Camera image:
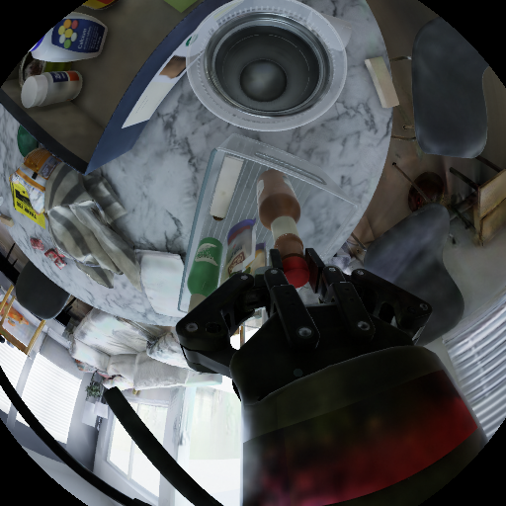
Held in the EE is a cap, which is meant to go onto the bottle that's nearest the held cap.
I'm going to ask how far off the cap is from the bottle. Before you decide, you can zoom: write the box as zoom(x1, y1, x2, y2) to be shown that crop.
zoom(230, 220, 330, 320)
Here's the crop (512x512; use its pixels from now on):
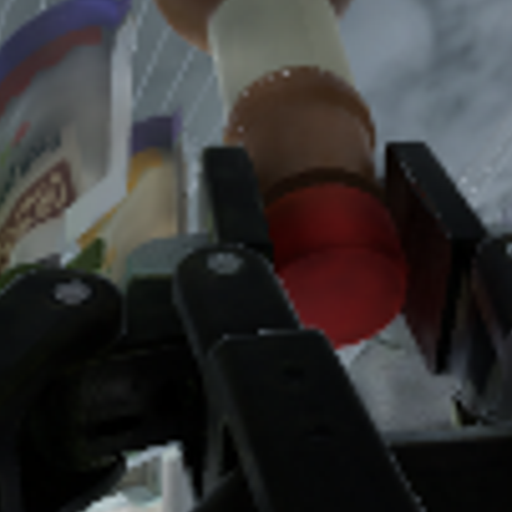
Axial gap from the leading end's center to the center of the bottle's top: 2.9 mm
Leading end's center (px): x=319, y=243
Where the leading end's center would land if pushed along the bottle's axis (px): x=316, y=230
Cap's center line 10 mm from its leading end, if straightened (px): x=327, y=289
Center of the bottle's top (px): x=317, y=222
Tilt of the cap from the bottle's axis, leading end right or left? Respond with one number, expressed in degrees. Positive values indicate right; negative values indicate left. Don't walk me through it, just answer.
0
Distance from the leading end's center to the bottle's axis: 1.9 mm
